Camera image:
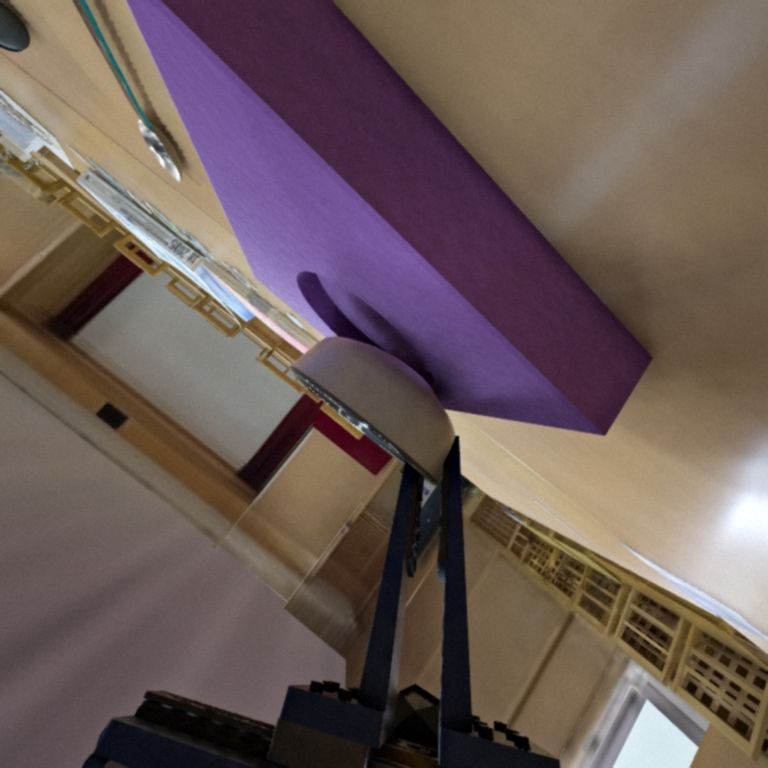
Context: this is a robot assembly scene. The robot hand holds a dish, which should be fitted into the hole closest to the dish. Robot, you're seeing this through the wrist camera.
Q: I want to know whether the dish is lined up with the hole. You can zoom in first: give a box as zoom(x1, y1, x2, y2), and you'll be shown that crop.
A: zoom(200, 130, 610, 540)
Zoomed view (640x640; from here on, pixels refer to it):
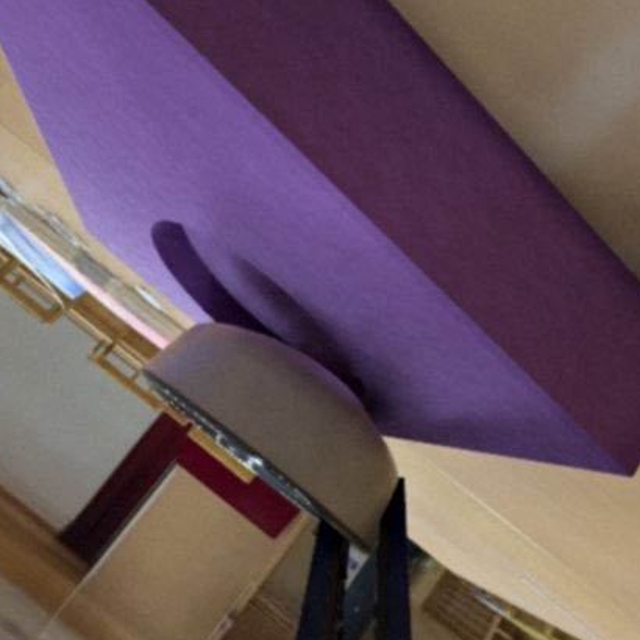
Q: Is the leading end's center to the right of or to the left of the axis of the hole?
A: right
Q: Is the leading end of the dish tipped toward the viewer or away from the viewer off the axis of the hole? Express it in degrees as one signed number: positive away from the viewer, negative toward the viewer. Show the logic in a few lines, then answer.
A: If it were straight, the dish would be seen about 77° from end-on
It's seen about 76° from end-on
Its back end leans 77 - 76 = 1° toward the viewer, so its leading end points away from the viewer
Answer: 1
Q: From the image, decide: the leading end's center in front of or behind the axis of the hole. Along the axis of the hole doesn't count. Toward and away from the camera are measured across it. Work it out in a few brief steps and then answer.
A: Leading end at [312, 381], hole at [256, 325]
Gap along the axis ≈ 1.6 mm
Pushed straight in, it lands at [315, 378]
Its miss has a component of 4.0 px away from the viewer
Scale that way ≈ 0.72 px/mm
Offset = 4.0 / 0.72 = 5.6 mm
Answer: behind
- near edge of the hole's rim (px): [272, 280]
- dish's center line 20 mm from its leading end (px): [275, 428]
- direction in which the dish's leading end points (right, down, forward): [0.61, -0.77, 0.19]
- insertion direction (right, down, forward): [0.61, -0.77, 0.16]
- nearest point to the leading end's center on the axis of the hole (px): [253, 328]
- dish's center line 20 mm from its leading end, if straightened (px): [275, 429]
